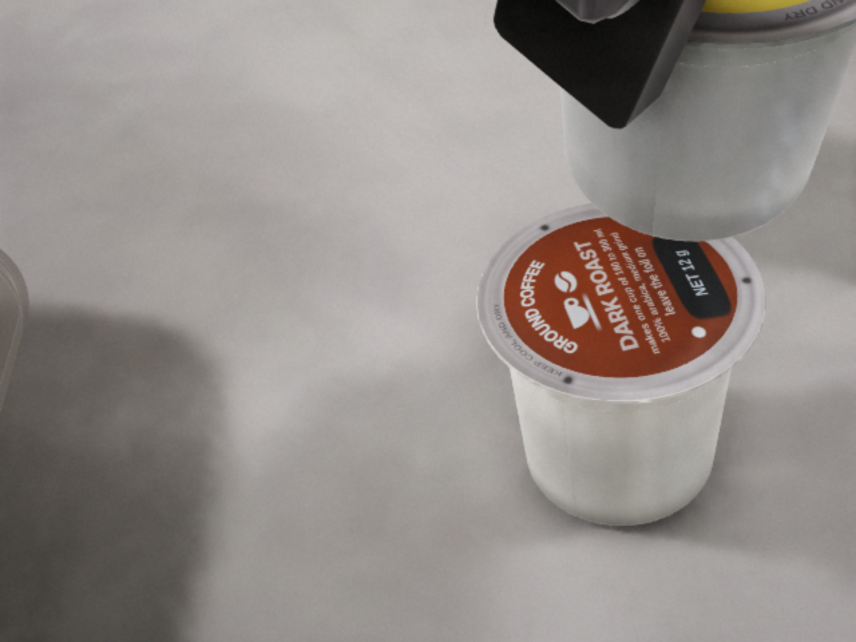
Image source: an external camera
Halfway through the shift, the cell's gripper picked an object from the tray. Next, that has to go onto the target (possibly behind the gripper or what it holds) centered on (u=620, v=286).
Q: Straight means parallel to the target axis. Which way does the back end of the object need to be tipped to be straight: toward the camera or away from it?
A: The back end needs to be tipped away from the camera.

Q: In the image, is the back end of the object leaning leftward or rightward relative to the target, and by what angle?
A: Rightward, 3.3°

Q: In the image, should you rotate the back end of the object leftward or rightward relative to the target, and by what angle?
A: Leftward, 3.3°

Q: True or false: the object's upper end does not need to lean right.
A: true

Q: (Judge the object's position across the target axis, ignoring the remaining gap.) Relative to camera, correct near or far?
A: Far

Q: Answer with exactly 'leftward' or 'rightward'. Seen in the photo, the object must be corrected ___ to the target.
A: leftward

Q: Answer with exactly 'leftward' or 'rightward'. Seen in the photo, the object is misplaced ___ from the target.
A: rightward
